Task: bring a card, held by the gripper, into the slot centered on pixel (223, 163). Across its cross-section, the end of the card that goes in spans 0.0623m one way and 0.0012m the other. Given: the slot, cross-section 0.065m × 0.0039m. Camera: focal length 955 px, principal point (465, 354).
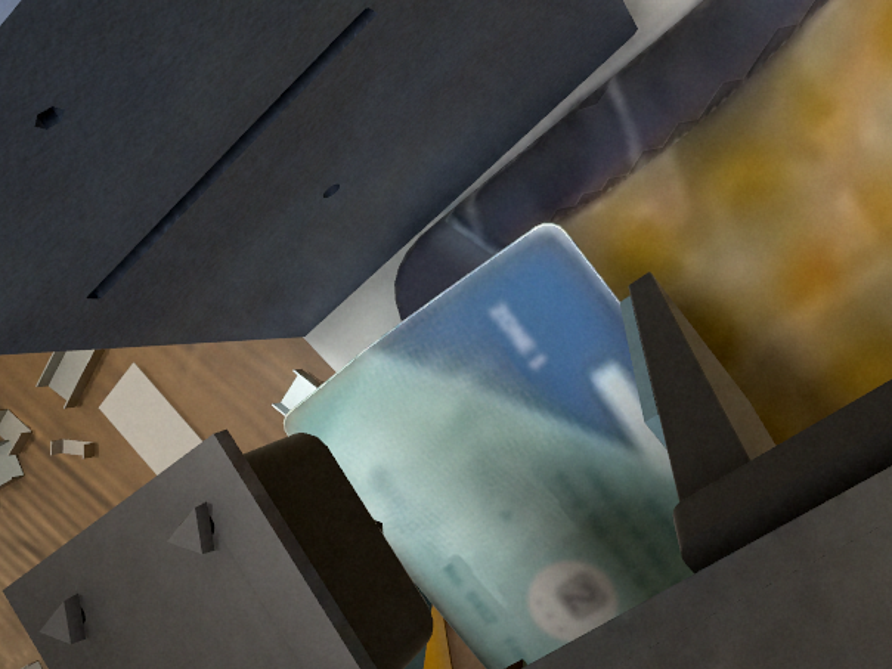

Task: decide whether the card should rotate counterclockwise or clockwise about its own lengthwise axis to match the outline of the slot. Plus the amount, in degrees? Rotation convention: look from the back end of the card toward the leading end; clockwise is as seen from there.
2° clockwise
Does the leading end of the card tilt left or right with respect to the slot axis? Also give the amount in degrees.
2° left
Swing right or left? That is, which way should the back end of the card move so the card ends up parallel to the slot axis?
left
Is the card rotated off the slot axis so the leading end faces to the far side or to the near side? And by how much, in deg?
18° to the near side
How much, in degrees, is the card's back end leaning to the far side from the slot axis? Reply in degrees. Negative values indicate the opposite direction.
18
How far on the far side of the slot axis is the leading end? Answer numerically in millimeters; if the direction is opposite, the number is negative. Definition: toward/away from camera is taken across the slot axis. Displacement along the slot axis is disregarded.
21.0
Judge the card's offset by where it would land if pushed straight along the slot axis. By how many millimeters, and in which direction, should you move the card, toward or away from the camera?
21.0 mm toward the camera
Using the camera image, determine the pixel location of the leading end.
(402, 320)
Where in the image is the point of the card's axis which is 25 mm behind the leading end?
(492, 431)
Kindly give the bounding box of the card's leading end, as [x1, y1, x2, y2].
[278, 215, 541, 414]
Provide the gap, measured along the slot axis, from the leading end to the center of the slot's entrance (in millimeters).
31.8
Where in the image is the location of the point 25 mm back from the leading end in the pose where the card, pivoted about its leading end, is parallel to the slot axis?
(492, 436)
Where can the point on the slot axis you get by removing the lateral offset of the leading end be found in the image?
(344, 322)
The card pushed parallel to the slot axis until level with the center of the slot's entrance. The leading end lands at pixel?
(295, 180)
